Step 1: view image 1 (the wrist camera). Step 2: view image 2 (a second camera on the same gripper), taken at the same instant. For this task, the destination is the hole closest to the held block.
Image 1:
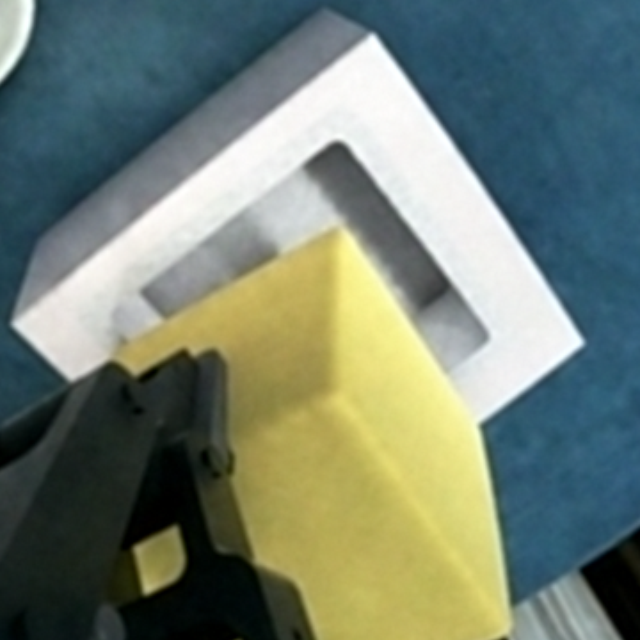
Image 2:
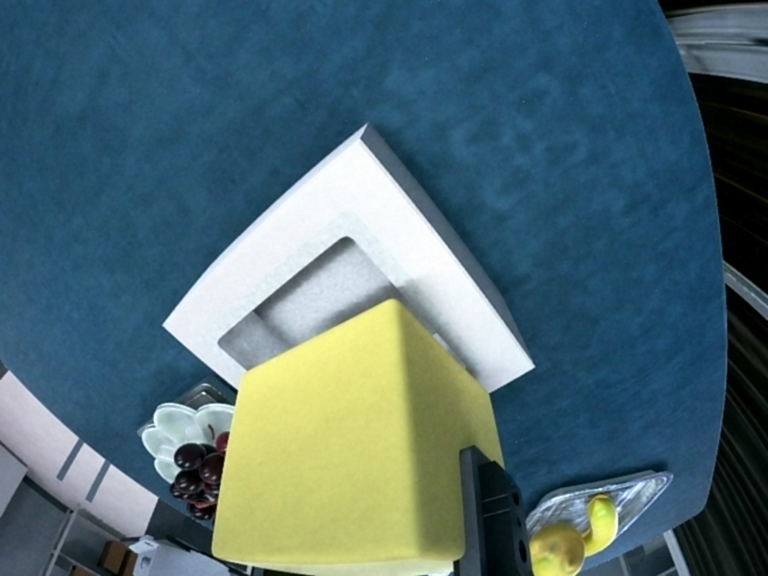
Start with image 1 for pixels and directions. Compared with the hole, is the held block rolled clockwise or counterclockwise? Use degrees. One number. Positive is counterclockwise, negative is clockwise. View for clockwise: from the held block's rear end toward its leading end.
-4
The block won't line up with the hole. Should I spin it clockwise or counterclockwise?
Spin it 4° counterclockwise.
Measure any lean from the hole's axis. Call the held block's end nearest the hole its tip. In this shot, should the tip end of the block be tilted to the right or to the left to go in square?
It should be tilted to the left.
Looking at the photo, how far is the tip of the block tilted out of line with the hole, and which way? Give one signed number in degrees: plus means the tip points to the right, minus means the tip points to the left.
13°
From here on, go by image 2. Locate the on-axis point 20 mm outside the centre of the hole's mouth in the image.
[332, 394]
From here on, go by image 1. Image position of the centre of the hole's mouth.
[309, 330]
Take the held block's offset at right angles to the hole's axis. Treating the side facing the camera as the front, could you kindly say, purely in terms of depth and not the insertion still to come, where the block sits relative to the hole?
Behind it
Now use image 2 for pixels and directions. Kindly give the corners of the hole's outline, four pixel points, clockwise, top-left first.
[213, 343], [347, 232], [469, 368], [334, 438]
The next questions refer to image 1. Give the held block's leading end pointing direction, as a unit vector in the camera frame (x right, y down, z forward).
[0.14, -0.37, 0.92]
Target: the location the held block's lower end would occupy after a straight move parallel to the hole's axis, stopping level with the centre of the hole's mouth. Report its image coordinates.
[290, 372]
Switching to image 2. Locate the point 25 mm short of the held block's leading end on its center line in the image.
[369, 445]
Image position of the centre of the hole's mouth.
[338, 358]
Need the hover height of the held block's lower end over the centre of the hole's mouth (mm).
10.4
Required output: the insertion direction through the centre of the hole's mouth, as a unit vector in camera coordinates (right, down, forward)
[0.01, -0.50, 0.87]
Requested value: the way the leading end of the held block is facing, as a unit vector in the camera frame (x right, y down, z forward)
[-0.03, -0.69, 0.73]
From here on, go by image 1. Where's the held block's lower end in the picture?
[297, 393]
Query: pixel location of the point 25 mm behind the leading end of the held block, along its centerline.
[288, 453]
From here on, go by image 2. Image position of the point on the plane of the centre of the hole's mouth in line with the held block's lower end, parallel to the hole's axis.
[370, 366]
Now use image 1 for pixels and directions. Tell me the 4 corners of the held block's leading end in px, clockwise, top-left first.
[109, 349], [341, 218], [481, 430], [261, 528]
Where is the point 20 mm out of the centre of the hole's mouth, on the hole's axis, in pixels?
[323, 368]
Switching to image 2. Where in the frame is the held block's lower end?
[369, 384]
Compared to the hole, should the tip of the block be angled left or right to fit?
Right.
